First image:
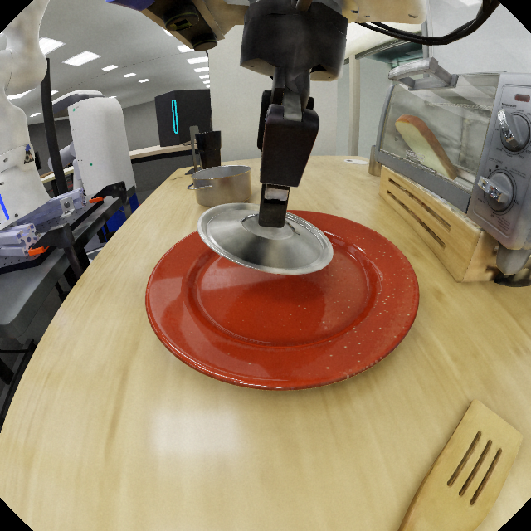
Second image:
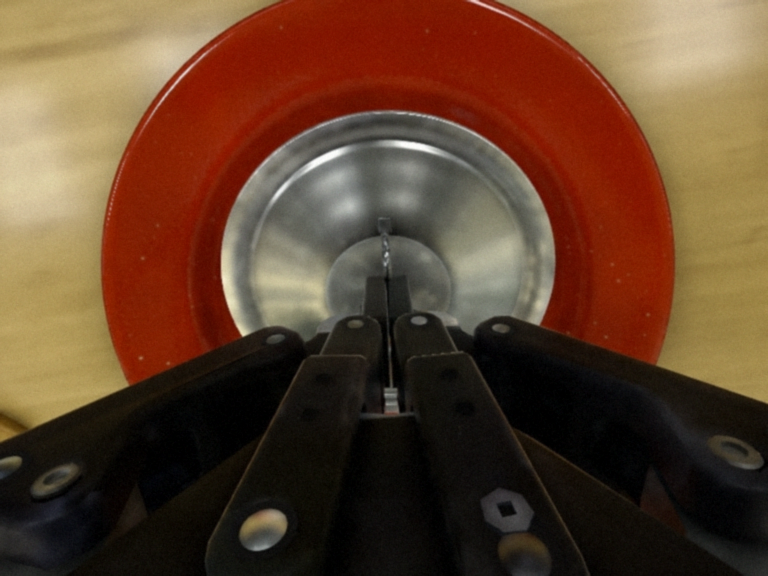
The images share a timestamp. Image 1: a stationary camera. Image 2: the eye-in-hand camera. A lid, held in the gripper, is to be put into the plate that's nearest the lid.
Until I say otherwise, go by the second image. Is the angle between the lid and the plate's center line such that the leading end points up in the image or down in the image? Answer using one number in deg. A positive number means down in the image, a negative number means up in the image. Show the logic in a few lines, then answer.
Leading end at (387, 283)
20 mm back along its center line: (388, 310)
If it were straight, that would be at (387, 294)
The difference has a component of 16.4 px down in the image
At about 2.92 px/mm, that's 16.4 / 2.92 = 5.6 mm
Its tail end leans asin(5.6 / 20) = 16° that way, so its leading end points up in the image
=> -16
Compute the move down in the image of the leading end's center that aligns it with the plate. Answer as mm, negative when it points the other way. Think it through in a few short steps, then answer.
Leading end at (387, 283), plate at (387, 301)
Gap along the axis ≈ 25.3 mm
Pushed straight in, it lands at (387, 273)
Its miss has a component of 28.8 px up in the image
Scale that way ≈ 2.21 px/mm
Offset = 28.8 / 2.21 = 13.0 mm
=> 13.0
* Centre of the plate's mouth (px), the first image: (281, 259)
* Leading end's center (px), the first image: (265, 235)
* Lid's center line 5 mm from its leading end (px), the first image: (267, 230)
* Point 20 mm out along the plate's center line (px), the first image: (280, 240)
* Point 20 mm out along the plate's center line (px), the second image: (387, 313)
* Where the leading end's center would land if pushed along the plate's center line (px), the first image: (267, 259)
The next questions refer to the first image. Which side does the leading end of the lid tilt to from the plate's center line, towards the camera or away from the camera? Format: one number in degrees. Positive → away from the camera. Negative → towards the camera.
0
